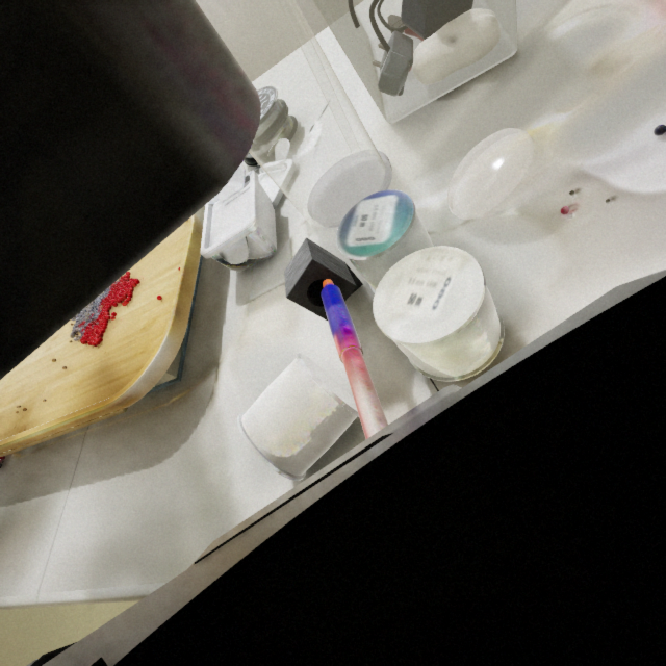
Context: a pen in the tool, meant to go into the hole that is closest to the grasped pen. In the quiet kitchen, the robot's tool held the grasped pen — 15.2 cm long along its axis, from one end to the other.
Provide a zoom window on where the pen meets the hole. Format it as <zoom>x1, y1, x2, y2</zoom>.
<zoom>270, 220, 380, 330</zoom>
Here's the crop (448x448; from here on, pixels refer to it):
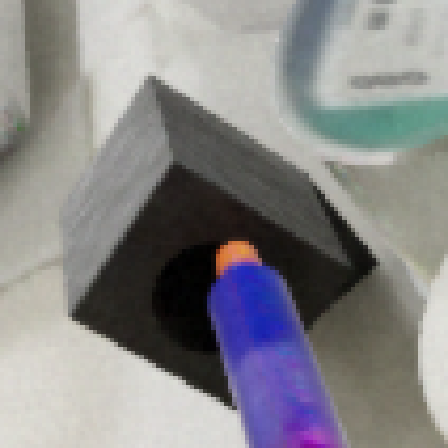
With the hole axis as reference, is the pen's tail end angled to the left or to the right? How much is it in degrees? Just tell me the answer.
right, 1 deg
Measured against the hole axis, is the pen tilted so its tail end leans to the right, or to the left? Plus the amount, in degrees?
right, 1 deg
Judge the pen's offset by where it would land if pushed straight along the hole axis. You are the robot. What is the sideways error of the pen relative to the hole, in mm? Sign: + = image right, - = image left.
+5 mm
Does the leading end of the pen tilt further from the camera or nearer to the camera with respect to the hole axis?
nearer
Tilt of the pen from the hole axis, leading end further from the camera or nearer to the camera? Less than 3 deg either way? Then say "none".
nearer
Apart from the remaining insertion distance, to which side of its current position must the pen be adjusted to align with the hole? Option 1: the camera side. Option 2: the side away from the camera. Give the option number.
2
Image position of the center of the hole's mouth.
(211, 299)
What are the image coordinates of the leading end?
(235, 255)
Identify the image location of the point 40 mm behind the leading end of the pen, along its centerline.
(292, 421)
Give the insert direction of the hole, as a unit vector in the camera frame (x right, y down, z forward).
[-0.13, -0.48, 0.87]
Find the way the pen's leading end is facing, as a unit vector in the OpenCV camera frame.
[-0.16, -0.55, 0.82]
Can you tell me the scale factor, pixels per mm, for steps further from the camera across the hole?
7.0
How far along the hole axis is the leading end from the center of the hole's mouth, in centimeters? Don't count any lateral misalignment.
0.3 cm
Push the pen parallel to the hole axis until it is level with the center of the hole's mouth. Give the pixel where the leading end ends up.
(232, 247)
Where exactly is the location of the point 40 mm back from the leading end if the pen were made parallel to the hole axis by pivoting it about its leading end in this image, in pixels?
(279, 392)
